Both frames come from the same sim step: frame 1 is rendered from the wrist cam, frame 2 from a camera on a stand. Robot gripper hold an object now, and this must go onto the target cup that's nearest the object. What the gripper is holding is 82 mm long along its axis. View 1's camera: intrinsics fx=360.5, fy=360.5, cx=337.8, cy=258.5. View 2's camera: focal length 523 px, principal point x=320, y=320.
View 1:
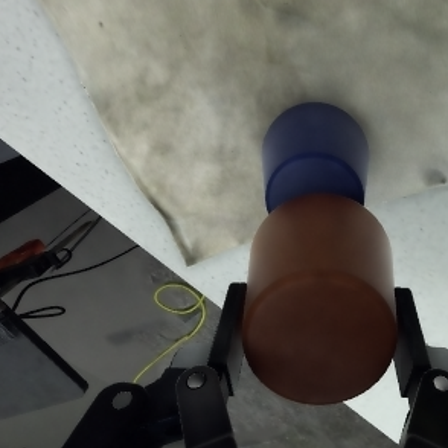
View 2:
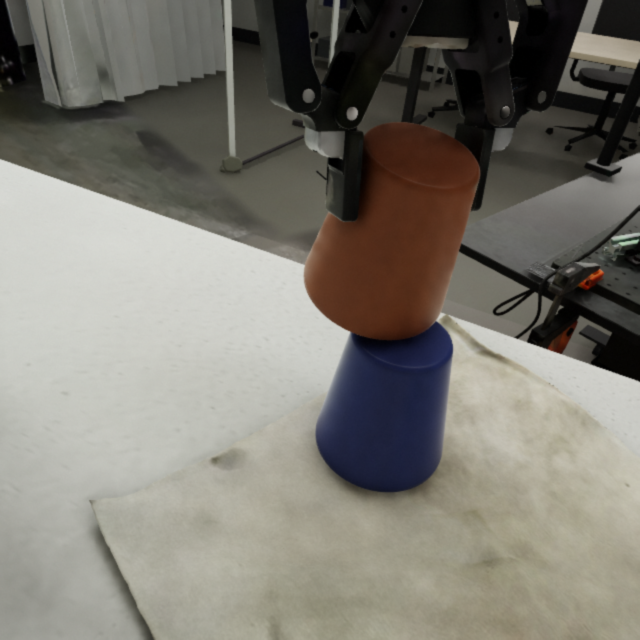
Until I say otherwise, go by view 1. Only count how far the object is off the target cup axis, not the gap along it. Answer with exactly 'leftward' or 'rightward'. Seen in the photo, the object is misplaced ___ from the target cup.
rightward
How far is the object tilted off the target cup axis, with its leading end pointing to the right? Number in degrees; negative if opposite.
1
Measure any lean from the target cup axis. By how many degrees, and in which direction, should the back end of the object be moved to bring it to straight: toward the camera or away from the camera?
12°, away from the camera
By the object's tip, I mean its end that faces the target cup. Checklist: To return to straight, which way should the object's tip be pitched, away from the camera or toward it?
The tip should be pitched 12° toward the camera.
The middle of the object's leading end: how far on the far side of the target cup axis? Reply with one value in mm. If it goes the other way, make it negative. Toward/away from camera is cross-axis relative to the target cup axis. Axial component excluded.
31
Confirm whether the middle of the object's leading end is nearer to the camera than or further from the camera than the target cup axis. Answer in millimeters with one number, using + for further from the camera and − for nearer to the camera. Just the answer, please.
31
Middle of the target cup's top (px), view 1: x=315, y=202
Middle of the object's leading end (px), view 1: x=321, y=263
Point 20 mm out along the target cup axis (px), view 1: x=314, y=218
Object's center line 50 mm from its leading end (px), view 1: x=320, y=303
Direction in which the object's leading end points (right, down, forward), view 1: [-0.04, -0.33, 0.94]
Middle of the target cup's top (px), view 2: x=402, y=334
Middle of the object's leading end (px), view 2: x=373, y=285
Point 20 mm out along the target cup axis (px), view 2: x=410, y=303
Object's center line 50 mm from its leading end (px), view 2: x=400, y=211
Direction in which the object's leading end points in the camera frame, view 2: [-0.19, 0.65, 0.74]
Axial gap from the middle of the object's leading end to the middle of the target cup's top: 12 mm
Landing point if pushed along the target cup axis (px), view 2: x=370, y=302
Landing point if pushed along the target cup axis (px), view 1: x=321, y=252
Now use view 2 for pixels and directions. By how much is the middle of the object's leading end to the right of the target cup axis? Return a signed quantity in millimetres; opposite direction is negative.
-21
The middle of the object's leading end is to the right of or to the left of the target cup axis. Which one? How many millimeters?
Left, 21 mm
